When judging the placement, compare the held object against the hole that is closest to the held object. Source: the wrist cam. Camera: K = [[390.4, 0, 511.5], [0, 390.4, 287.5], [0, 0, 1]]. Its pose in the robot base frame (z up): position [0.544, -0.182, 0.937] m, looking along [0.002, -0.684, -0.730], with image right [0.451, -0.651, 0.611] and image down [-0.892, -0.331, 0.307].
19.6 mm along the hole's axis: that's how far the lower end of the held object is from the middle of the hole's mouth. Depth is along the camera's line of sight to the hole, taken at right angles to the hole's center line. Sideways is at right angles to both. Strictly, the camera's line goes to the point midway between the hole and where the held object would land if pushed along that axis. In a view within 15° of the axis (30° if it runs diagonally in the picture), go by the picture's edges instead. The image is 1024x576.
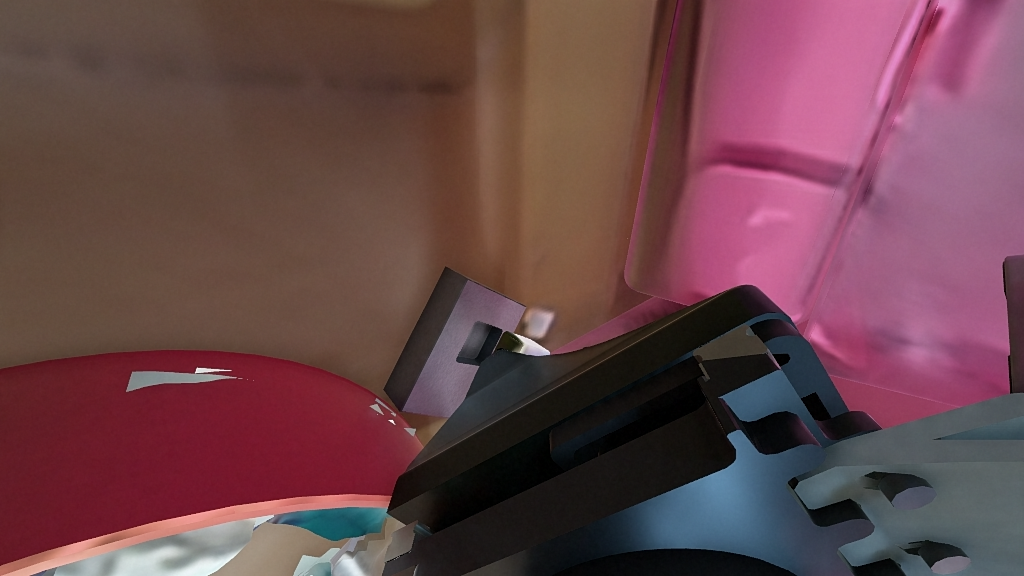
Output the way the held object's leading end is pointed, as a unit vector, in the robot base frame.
[-0.01, -0.07, -1.00]
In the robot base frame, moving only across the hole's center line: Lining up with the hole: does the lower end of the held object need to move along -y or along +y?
+y
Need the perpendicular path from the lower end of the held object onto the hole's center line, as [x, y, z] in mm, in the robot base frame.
[-3.7, 1.4, 0.0]
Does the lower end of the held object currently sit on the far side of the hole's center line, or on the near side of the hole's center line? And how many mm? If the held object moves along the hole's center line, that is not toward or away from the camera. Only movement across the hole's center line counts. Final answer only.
0.5 mm to the far side
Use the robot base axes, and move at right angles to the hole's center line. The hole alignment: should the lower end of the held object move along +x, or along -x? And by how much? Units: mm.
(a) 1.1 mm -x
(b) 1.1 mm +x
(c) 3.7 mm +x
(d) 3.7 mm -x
d
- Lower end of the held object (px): (508, 356)
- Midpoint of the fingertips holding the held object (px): (524, 367)
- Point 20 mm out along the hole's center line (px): (503, 362)
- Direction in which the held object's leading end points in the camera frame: [-0.57, -0.27, 0.78]
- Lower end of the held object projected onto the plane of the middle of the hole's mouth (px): (485, 339)
